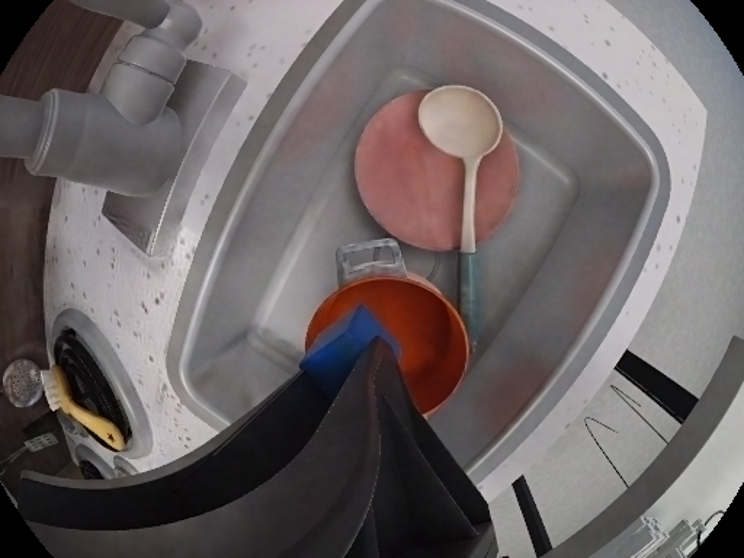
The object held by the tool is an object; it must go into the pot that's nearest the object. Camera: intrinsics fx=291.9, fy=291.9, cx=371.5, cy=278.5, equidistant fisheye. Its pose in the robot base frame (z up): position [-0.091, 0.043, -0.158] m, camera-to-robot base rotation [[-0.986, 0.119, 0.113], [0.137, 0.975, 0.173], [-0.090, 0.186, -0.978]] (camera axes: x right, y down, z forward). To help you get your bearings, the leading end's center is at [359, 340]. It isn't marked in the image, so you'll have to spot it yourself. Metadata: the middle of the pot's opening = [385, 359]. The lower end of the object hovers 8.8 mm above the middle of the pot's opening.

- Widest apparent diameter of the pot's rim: 159 px
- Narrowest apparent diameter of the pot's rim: 142 px
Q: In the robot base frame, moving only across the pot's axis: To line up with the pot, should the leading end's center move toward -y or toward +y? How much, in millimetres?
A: +y, 15.1 mm
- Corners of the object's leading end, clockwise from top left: [318, 333], [362, 300], [402, 346], [357, 374]
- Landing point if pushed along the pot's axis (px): [361, 333]
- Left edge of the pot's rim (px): [307, 342]
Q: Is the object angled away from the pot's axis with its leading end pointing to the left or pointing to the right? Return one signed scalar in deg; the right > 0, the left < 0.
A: 2
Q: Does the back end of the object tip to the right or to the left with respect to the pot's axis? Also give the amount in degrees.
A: Left, 2°
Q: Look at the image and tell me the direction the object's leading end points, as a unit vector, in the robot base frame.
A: [-0.08, -0.12, -0.99]
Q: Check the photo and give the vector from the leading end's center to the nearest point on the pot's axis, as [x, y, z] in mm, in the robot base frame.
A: [-9.9, 15.1, 0.0]
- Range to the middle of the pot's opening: 14.8 cm
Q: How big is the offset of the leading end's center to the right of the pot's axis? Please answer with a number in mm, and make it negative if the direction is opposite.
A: -14.2
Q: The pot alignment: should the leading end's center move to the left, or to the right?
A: Right
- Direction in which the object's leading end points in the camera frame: [0.15, -0.31, 0.94]
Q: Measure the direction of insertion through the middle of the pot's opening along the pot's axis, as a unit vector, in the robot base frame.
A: [0.00, 0.00, -1.00]
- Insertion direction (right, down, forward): [0.09, -0.19, 0.98]
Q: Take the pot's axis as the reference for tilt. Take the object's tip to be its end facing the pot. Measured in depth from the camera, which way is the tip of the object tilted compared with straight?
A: Toward the camera
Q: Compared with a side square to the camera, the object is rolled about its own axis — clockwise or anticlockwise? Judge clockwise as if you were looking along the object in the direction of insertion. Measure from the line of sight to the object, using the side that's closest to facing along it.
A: Clockwise
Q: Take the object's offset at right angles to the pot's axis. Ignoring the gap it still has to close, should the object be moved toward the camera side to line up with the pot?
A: No
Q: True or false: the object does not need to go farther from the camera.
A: False
